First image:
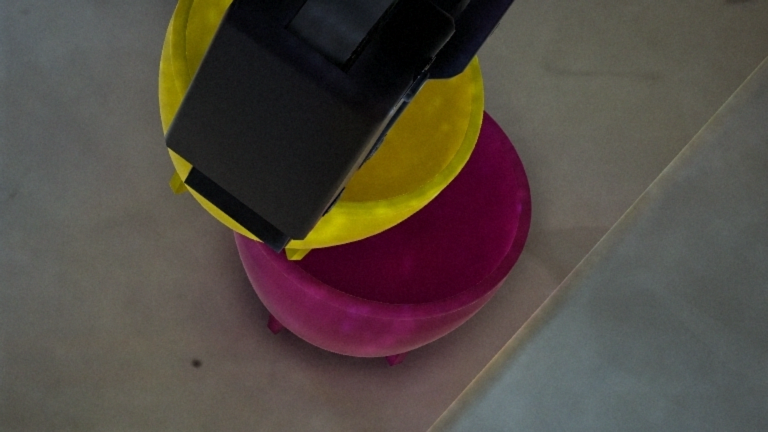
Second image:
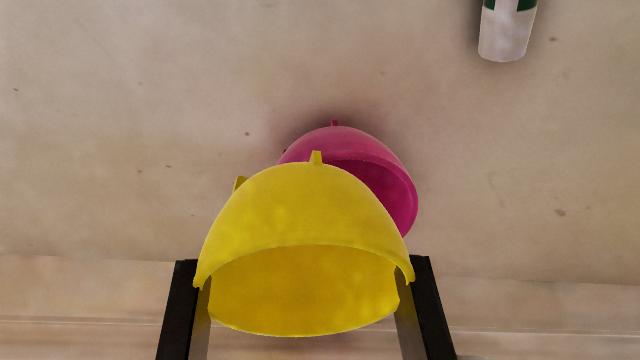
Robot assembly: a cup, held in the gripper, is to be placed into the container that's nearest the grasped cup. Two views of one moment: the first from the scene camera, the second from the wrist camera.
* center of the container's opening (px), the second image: (340, 217)

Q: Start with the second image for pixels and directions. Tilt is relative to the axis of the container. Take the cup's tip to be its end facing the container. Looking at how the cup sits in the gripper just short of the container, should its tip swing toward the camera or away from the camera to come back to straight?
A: Its tip should swing 9.5° away from the camera.

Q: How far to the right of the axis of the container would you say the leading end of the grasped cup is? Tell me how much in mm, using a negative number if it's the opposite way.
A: -13
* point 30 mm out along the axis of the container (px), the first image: (421, 93)
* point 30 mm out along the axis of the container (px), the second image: (351, 284)
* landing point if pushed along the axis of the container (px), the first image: (260, 184)
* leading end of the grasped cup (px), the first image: (270, 155)
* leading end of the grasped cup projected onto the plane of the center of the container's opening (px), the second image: (300, 178)

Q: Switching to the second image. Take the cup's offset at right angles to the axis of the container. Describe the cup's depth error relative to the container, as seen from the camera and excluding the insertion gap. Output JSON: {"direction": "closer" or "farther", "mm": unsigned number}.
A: {"direction": "closer", "mm": 21}

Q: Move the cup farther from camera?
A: Yes

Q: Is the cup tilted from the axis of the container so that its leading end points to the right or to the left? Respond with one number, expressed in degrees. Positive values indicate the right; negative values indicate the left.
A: 1.5
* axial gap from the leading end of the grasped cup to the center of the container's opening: 10 mm
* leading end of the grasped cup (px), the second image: (301, 197)
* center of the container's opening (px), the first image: (385, 183)

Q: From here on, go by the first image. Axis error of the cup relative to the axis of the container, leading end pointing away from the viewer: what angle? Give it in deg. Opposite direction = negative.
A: 2.6

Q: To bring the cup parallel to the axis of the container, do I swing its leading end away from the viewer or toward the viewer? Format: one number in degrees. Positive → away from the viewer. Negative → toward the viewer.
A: -2.6
